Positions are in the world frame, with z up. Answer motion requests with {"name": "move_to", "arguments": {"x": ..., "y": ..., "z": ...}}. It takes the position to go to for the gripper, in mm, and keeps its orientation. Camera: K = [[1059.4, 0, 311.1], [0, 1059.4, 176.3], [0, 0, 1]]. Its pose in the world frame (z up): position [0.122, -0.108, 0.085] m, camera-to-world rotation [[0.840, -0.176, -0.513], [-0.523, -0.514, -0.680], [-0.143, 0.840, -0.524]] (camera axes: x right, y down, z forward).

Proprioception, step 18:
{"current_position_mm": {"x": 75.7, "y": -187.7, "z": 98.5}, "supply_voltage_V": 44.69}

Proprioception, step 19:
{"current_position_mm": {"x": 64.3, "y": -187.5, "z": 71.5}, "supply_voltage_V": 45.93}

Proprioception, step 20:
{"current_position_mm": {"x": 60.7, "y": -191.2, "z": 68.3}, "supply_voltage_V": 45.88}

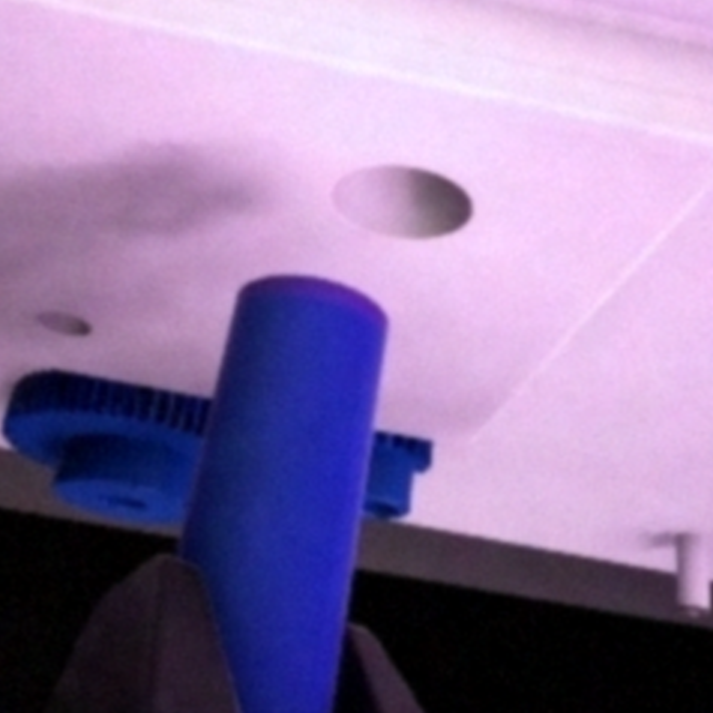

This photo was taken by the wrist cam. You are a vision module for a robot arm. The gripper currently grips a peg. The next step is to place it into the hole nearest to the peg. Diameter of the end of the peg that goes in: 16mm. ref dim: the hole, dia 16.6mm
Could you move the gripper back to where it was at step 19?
{"name": "move_to", "arguments": {"x": 64.3, "y": -187.5, "z": 71.5}}
